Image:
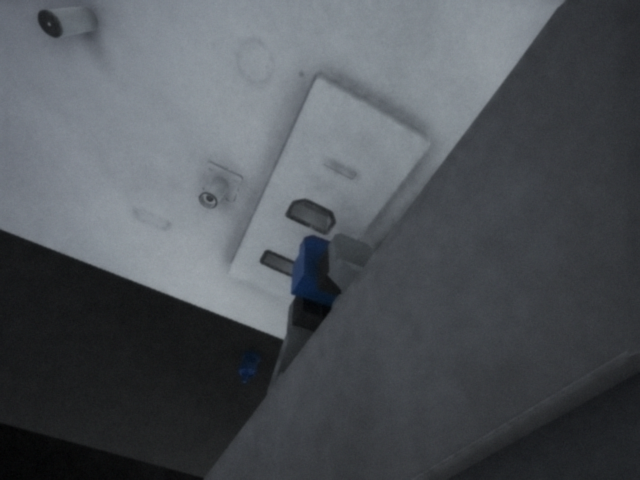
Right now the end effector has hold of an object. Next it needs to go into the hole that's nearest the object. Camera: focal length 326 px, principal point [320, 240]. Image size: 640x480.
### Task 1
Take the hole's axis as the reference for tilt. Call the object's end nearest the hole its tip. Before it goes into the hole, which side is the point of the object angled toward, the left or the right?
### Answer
It's angled toward the left.
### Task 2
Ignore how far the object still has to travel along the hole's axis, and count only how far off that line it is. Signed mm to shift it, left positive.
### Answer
6.9 mm
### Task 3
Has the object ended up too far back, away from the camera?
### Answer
Yes
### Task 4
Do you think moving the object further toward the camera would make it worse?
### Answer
No
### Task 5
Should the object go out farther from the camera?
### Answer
No
